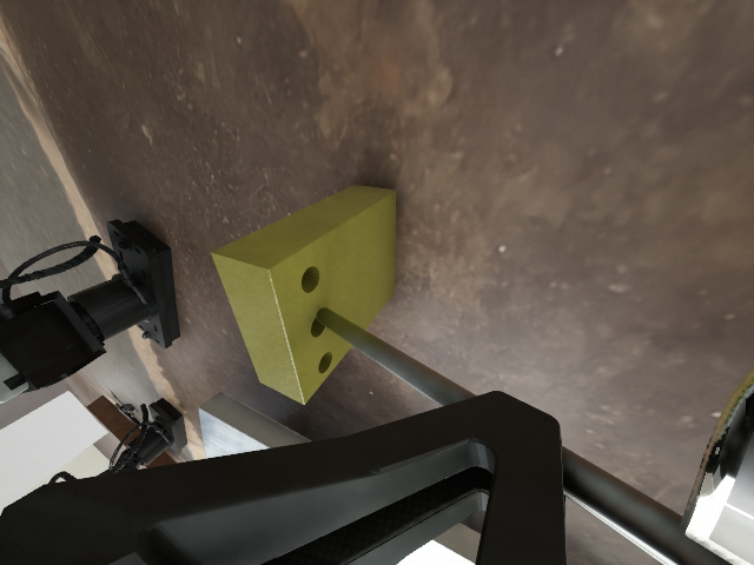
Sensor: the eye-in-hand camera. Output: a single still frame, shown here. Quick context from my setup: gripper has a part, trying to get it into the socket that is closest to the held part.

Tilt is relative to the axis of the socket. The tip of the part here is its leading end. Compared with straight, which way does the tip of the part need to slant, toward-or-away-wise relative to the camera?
Toward the camera
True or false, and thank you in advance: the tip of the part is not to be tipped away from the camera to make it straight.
True
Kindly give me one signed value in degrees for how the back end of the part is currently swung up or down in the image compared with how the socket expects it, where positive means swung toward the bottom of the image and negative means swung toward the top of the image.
+8°
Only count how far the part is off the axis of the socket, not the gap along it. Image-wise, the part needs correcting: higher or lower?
Lower
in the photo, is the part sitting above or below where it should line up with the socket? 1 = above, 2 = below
1
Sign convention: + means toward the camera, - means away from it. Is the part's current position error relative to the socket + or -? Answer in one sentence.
The error is +.
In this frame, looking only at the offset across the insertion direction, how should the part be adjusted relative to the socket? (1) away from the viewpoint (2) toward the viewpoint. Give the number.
1
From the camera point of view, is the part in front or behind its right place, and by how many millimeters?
In front, 2.7 mm
